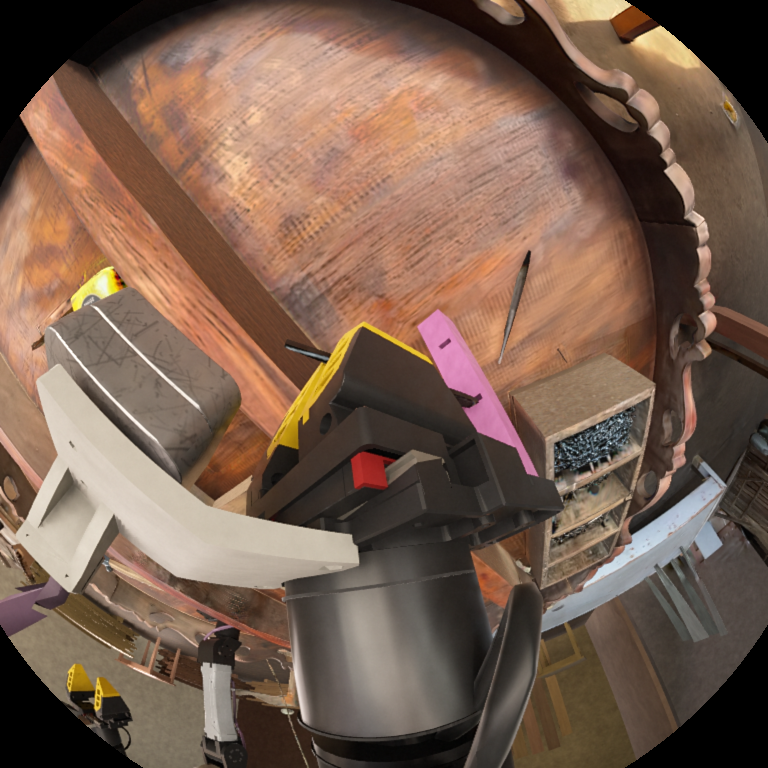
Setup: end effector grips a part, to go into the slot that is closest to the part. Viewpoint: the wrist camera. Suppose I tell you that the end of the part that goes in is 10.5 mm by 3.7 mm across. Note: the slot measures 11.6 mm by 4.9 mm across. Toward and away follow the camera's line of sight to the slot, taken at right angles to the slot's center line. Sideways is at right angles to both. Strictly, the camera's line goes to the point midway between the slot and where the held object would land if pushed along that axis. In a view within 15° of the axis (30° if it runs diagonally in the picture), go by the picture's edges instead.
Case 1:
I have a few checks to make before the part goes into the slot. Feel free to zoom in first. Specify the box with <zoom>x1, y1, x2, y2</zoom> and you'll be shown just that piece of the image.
<zoom>420, 350, 520, 450</zoom>
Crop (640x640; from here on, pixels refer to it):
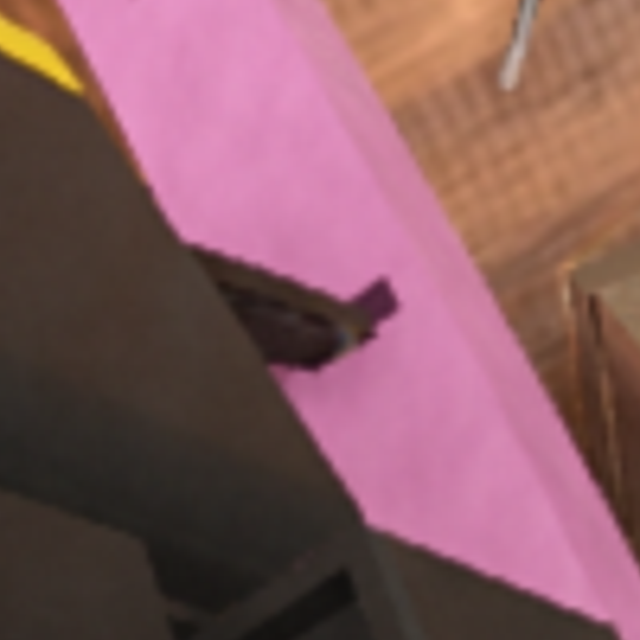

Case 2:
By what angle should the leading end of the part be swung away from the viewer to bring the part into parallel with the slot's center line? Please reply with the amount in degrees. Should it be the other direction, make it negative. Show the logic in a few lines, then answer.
Leading end at (341, 341)
10 mm back along its center line: (291, 327)
If it were straight, that would be at (300, 318)
The difference has a component of 3.4 px away from the viewer
At about 8.1 px/mm, that's 3.4 / 8.1 = 0.4 mm
Its tail end leans asin(0.4 / 10) = 2° that way, so its leading end points toward the viewer
=> 2

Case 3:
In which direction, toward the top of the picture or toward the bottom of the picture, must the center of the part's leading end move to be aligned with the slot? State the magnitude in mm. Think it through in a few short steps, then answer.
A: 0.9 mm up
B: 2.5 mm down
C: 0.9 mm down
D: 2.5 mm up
Leading end at (341, 341), slot at (351, 320)
Gap along the axis ≈ 0.8 mm
Pushed straight in, it lands at (344, 343)
Its miss has a component of 23.3 px toward the bottom of the picture
Scale that way ≈ 9.2 px/mm
Offset = 23.3 / 9.2 = 2.5 mm
=> D
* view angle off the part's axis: 33°
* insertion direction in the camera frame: [0.66, 0.29, 0.69]
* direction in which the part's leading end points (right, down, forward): [0.74, 0.20, 0.64]
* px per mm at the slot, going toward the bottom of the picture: 9.2
